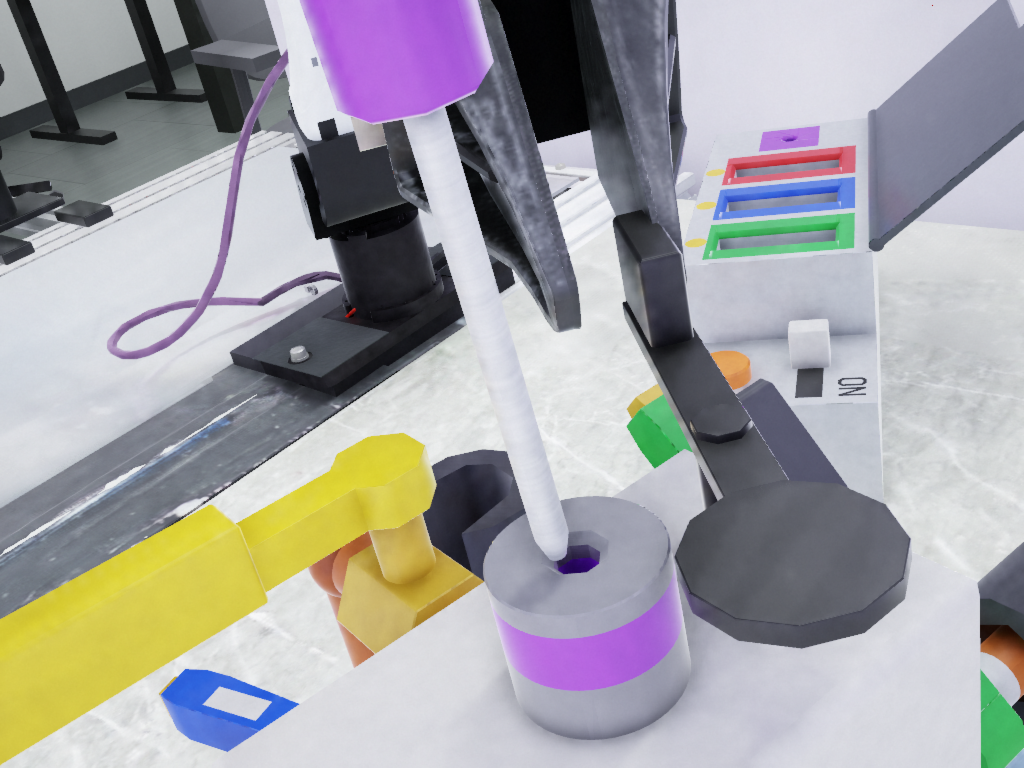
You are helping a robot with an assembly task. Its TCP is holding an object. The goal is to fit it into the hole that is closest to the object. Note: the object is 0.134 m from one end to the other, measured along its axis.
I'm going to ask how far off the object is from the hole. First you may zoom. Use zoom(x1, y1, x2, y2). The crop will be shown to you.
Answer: zoom(400, 360, 710, 670)
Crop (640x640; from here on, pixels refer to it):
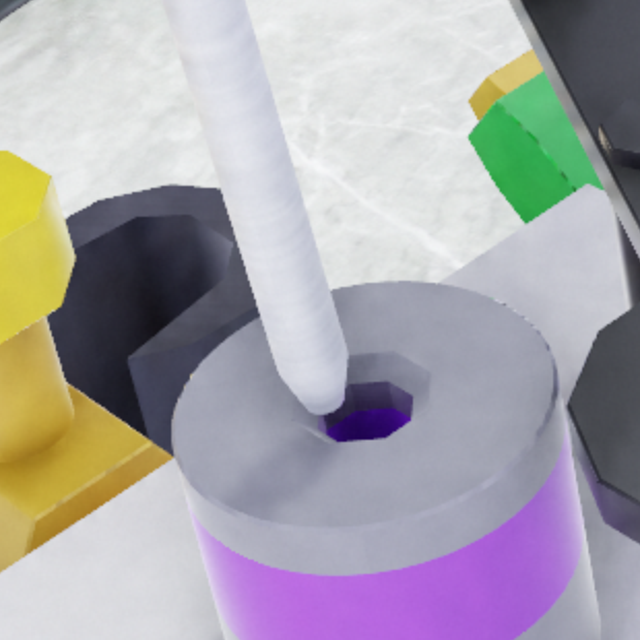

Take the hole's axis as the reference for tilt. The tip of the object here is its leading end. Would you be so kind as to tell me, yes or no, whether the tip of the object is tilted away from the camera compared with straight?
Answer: Yes

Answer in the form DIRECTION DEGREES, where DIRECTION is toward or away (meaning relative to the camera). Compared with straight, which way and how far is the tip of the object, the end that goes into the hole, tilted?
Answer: away 2

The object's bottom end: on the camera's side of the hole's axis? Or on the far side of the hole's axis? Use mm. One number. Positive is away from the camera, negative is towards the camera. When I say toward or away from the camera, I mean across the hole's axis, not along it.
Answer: -3.0

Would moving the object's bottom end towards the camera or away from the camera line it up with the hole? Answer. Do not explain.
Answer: away

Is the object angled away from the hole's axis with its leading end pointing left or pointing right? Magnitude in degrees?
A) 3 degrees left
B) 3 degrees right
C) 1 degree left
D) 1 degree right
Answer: B

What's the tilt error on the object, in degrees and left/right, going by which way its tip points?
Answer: 3° right

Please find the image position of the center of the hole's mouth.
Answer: (361,396)

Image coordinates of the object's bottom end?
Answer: (325,403)

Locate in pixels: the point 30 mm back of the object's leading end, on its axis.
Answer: (219,52)

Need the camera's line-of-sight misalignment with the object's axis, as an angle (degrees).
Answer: 50 degrees

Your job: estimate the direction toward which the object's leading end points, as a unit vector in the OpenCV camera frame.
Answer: [0.25, 0.82, 0.52]

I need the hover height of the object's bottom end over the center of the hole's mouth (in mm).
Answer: 2.4 mm

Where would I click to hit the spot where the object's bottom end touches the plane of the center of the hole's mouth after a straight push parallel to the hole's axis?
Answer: (331,430)
